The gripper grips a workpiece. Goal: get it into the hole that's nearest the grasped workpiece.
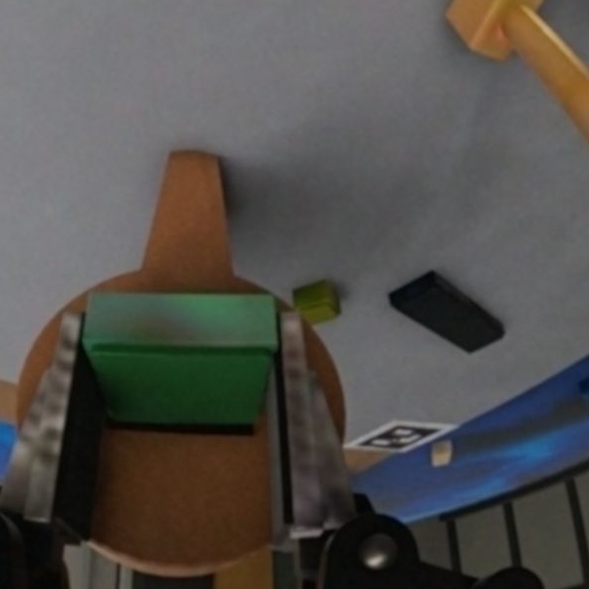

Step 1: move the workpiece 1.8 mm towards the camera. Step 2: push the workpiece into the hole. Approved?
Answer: No. That move goes the wrong way. Tilt the workpiece's tail end 4° right and 2° towards the camera, pivoting on its leading end. Shift the workpiece 1.8 mm away from the camera. Then slide it straight in.

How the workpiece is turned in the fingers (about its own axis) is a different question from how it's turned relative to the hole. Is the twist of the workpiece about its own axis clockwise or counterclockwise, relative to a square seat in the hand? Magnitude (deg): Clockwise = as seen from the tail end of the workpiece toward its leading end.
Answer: 1° counterclockwise

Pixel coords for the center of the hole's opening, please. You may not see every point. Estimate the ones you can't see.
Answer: (181, 400)

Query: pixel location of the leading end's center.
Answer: (184, 401)

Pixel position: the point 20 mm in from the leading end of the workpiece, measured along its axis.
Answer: (182, 356)

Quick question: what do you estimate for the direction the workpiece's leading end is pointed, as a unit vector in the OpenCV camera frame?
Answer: [-0.02, 0.73, 0.68]

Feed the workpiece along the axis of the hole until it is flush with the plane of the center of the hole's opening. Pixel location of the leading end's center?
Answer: (184, 408)
